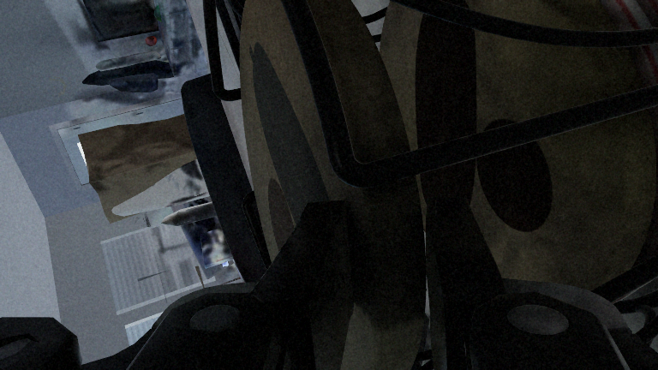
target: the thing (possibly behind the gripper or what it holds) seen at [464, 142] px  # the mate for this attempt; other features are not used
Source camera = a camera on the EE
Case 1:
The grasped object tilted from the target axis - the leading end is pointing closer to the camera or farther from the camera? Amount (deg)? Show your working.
If it were straight, the grasped object would be seen about 74° from end-on
It's seen about 73° from end-on
Its back end leans 74 - 73 = 1° closer to the camera, so its leading end points farther from the camera
So: farther, 1°
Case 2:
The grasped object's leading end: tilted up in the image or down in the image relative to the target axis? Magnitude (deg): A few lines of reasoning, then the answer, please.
Leading end at x=325, y=182
10 mm back along its center line: x=286, y=190
If it were straight, that would be at x=287, y=195
The difference has a component of 4.2 px up in the image
At about 4.13 px/mm, that's 4.2 / 4.13 = 1.0 mm
Its back end leans asin(1.0 / 10) = 6° that way, so its leading end points down in the image
So: down, 6°
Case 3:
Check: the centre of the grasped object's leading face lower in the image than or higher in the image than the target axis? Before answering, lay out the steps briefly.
Leading end at x=325, y=182, target at x=464, y=142
Gap along the axis ≈ 40.5 mm
Pushed straight on, it lands at x=463, y=138
Its miss has a component of 3.2 px up in the image
Scale that way ≈ 3.72 px/mm
Offset = 3.2 / 3.72 = 0.9 mm
So: higher
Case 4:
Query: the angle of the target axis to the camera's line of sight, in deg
59°
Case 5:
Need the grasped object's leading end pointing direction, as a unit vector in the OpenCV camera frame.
[0.93, -0.19, 0.30]
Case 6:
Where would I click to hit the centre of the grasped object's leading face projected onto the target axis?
x=326, y=186
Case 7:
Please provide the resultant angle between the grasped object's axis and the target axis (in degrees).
6°
